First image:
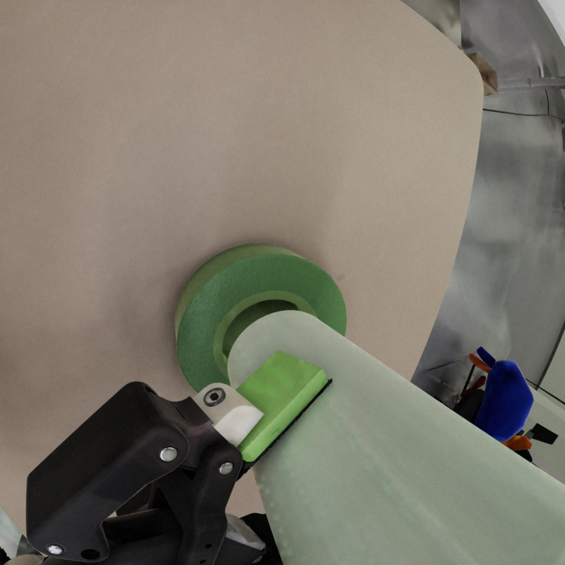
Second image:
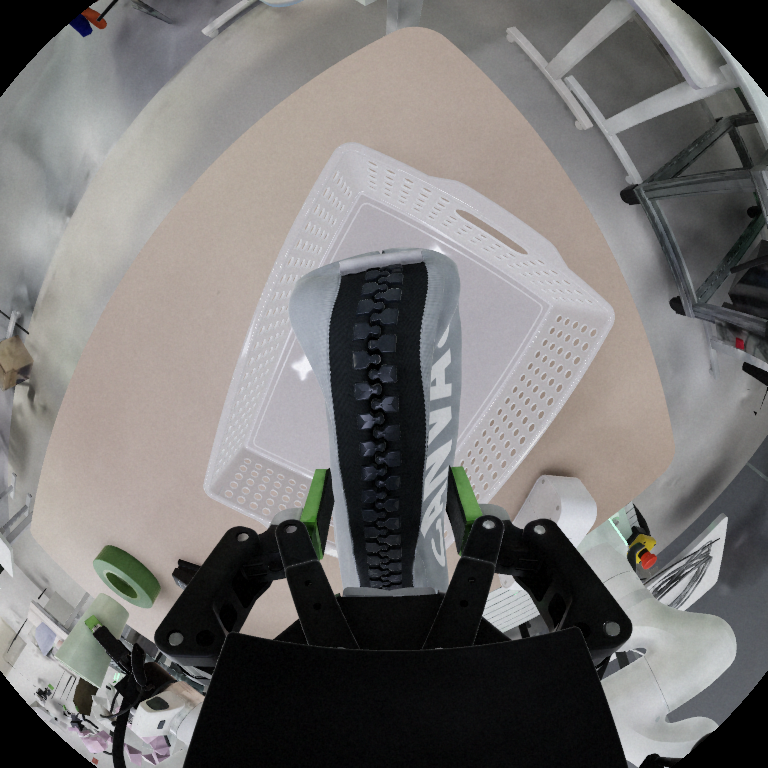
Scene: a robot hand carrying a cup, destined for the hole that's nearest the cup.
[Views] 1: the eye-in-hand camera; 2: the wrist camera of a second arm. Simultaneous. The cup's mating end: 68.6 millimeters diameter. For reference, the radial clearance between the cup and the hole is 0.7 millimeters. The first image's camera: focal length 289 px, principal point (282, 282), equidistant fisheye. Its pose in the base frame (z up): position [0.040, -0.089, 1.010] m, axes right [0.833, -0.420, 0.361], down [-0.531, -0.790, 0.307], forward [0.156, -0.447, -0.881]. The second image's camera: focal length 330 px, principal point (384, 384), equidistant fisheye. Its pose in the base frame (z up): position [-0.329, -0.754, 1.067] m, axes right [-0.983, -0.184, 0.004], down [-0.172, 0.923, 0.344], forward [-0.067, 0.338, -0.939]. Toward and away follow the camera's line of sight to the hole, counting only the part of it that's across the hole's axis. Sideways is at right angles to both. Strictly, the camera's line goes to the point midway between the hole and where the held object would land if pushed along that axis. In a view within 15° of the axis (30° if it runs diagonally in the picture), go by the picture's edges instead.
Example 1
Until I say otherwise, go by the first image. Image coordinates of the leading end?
(280, 359)

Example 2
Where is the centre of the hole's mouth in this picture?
(269, 343)

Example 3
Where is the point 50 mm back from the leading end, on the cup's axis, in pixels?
(318, 412)

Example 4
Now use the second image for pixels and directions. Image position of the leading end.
(114, 604)

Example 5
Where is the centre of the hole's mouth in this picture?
(121, 585)

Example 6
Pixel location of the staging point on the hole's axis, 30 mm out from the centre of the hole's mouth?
(114, 597)

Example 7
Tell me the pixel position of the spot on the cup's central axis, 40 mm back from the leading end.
(104, 620)

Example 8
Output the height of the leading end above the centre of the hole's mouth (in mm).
38 mm

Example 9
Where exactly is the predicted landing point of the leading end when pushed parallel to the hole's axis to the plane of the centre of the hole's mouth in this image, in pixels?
(123, 589)

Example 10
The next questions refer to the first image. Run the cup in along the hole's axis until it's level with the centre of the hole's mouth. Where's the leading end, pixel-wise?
(261, 330)

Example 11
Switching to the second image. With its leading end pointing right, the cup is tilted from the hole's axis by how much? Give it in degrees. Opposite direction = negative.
-1

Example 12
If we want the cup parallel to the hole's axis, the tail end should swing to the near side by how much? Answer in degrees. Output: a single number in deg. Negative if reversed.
1

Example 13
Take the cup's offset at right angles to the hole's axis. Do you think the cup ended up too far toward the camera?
No

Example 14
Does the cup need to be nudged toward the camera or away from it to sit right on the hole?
Toward it

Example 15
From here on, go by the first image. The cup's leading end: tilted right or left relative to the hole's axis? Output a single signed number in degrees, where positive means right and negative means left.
0

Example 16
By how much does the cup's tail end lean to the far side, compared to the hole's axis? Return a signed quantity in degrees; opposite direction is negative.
-1
